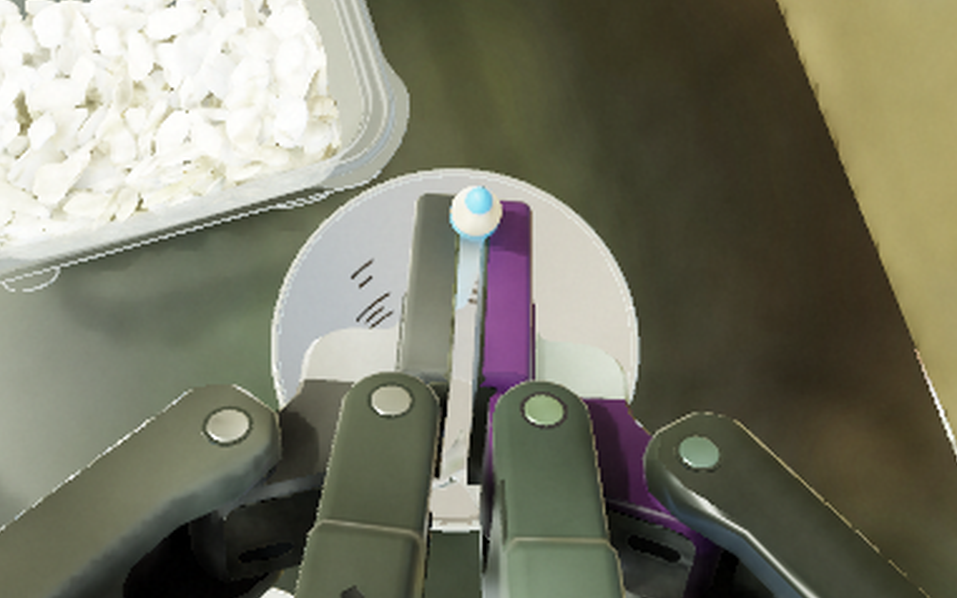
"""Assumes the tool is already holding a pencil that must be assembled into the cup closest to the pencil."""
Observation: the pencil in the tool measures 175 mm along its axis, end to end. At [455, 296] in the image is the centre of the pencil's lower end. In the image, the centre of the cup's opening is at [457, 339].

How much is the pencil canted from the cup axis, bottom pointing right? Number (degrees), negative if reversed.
1
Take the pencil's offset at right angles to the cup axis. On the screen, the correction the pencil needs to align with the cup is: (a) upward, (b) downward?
(b) downward
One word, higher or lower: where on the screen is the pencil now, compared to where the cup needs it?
higher
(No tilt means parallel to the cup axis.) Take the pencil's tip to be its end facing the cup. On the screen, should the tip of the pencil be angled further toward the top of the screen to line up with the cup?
No
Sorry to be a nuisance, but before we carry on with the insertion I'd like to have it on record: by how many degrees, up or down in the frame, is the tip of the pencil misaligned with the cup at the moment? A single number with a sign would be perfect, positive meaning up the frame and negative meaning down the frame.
+12°
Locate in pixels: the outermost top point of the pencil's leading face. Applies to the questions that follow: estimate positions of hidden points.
[455, 283]
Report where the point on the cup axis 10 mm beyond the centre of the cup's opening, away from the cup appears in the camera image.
[458, 330]
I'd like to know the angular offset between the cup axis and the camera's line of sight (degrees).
14
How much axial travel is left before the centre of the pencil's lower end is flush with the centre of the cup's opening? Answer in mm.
Hard to tell when looking along the axis: probably 0 to 30 mm. A look from the side would settle it.
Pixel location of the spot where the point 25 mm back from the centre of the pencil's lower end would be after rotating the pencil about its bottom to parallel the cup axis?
[458, 268]
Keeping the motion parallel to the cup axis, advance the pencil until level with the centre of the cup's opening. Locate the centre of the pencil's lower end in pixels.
[454, 304]
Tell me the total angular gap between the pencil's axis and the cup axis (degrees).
12
